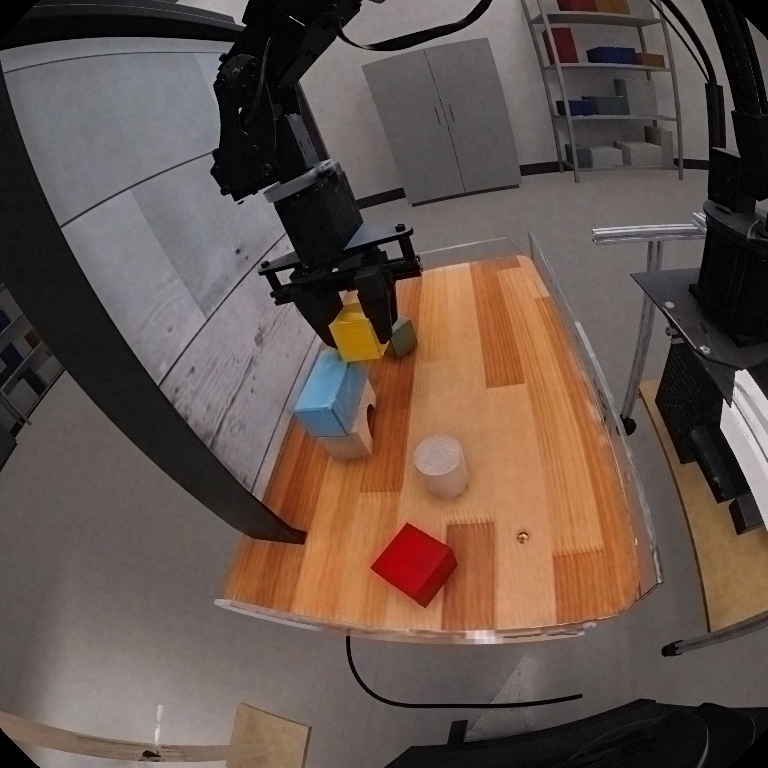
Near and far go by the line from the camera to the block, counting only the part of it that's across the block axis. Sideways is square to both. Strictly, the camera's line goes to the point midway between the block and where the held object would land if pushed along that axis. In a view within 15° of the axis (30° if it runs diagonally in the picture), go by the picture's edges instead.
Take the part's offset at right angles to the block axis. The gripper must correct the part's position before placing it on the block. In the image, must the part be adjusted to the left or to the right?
To the left
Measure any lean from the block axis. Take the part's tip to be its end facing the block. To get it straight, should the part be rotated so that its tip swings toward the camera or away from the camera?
Away from the camera
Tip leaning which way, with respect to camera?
Toward the camera.
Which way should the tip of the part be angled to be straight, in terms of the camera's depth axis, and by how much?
Away from the camera, 5°
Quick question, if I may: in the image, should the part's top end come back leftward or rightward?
It should come back 3° leftward.
